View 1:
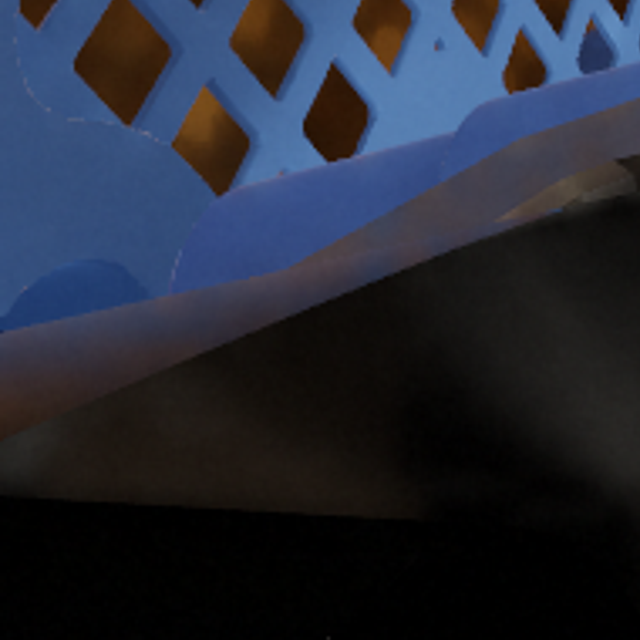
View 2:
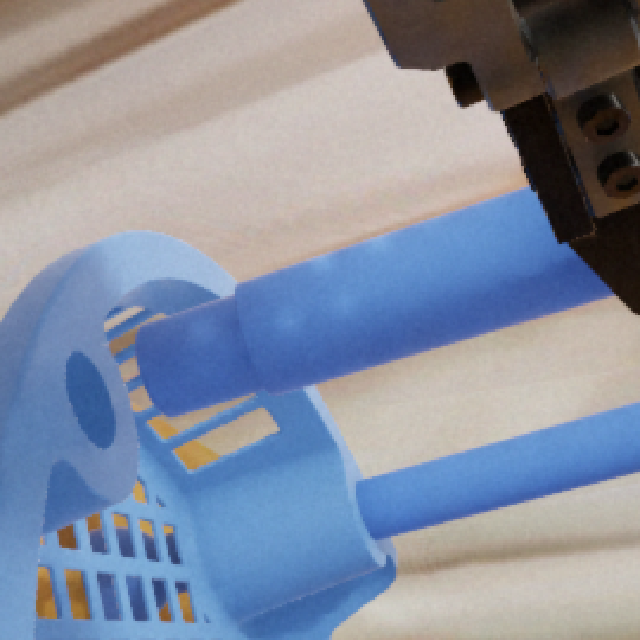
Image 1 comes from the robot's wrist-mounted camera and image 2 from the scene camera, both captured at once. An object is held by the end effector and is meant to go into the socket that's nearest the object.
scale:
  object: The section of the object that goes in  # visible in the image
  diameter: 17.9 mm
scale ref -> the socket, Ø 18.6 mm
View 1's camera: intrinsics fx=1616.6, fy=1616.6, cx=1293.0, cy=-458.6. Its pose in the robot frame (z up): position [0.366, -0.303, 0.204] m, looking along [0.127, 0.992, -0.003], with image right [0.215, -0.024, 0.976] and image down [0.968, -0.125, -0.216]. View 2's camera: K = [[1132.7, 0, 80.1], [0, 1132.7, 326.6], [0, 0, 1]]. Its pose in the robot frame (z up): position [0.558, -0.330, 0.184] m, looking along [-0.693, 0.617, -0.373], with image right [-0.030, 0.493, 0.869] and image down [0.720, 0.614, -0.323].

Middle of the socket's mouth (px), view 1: (77, 397)
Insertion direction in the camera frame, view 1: [-0.98, 0.22, 0.00]
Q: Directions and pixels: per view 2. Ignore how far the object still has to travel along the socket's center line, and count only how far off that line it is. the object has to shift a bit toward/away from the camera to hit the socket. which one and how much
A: toward, 3 mm
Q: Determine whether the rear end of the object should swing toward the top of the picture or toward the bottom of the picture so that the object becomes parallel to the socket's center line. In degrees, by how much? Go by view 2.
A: Up, 1°
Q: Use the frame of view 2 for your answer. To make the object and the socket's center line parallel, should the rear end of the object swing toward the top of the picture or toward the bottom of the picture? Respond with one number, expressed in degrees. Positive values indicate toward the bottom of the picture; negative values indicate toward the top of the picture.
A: -1
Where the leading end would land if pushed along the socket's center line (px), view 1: (78, 350)
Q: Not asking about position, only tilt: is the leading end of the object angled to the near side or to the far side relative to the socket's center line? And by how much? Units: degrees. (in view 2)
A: Near side, 3°
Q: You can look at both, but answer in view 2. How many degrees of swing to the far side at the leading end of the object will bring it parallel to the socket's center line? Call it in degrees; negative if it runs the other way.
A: 3
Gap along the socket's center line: 12 mm
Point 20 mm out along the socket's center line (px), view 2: (188, 366)
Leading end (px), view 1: (239, 315)
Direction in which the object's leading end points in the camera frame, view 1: [-0.97, 0.24, -0.05]
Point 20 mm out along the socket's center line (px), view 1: (343, 338)
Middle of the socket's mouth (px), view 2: (91, 399)
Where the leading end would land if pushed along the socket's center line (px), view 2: (95, 392)
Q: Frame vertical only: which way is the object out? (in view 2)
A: Toward the top
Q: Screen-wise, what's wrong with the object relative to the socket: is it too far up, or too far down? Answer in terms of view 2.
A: It's too far up on the screen.
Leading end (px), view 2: (152, 372)
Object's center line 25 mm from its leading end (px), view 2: (282, 331)
